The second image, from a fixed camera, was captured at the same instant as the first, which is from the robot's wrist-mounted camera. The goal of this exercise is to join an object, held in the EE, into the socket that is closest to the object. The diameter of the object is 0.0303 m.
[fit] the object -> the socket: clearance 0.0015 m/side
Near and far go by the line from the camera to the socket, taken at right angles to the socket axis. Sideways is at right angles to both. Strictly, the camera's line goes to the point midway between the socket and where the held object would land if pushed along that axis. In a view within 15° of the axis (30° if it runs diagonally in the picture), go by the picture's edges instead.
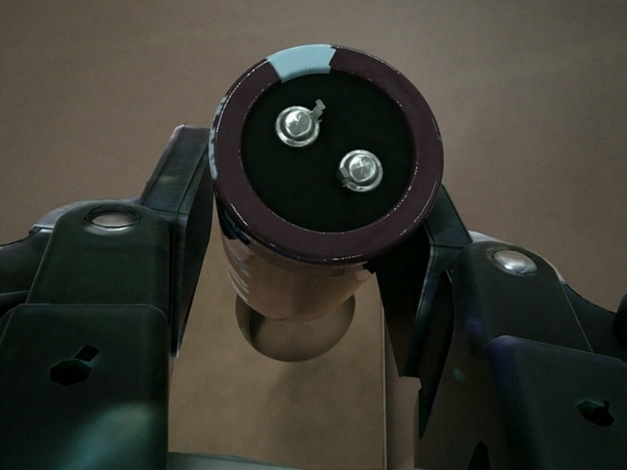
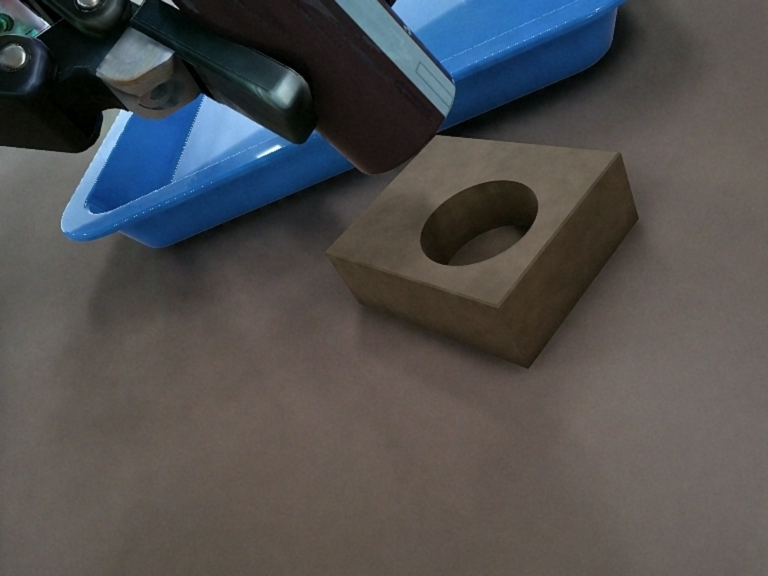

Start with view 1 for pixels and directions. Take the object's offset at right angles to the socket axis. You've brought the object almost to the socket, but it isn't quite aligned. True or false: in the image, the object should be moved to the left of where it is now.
True
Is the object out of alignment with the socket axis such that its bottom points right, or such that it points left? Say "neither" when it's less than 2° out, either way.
Left
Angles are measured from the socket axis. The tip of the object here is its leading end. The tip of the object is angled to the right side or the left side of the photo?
It is angled to the left side.
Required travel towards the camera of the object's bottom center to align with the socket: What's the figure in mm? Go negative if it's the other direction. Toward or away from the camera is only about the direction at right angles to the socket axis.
-3.7
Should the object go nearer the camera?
No
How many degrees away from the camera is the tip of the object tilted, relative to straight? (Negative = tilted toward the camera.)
15°
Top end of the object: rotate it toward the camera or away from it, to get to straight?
Away
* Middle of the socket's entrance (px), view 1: [294, 301]
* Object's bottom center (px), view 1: [294, 254]
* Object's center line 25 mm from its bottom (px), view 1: [304, 223]
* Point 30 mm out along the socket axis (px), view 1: [274, 259]
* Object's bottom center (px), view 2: [406, 125]
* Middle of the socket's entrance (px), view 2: [477, 221]
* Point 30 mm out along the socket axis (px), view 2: [434, 130]
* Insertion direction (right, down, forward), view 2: [0.43, 0.67, 0.61]
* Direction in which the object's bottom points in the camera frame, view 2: [0.67, 0.52, 0.54]
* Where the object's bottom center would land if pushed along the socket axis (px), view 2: [460, 234]
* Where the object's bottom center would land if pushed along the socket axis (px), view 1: [315, 306]
